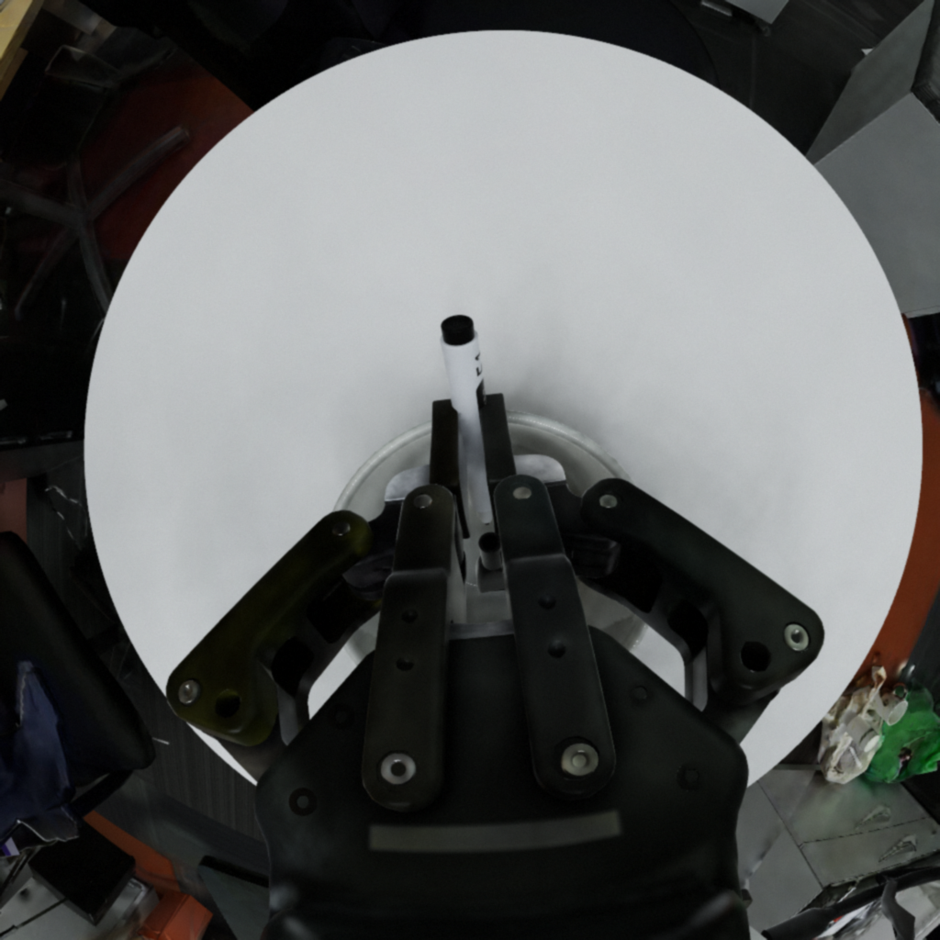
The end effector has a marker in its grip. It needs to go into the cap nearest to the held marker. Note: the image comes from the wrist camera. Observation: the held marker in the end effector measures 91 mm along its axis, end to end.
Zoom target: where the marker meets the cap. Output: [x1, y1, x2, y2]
[450, 470, 550, 570]
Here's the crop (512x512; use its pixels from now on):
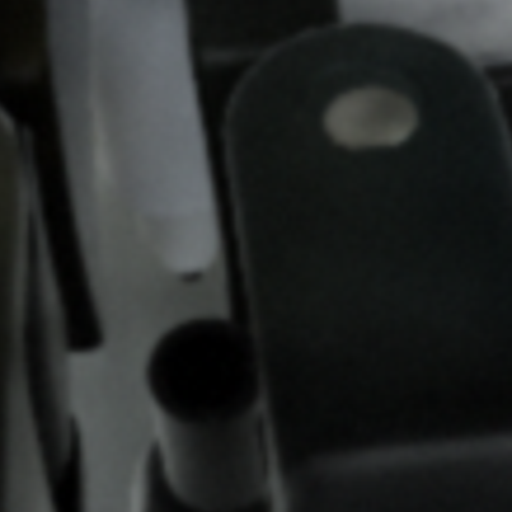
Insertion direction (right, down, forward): [0.11, 0.59, 0.80]
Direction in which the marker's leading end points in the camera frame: [0.11, 0.64, 0.76]
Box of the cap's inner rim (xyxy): [162, 330, 251, 409]
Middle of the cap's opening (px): (206, 369)

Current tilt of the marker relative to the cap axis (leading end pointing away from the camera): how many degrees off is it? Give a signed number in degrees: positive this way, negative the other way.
-3.1

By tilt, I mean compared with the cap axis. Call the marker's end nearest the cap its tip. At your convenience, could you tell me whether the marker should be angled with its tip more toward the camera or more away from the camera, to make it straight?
Away
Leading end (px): (192, 280)

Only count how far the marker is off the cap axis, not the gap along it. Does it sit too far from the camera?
No.

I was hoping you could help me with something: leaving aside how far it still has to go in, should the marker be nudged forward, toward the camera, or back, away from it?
back
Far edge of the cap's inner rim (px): (200, 330)
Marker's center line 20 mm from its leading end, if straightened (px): (170, 138)
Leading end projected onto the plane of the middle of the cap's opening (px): (209, 387)
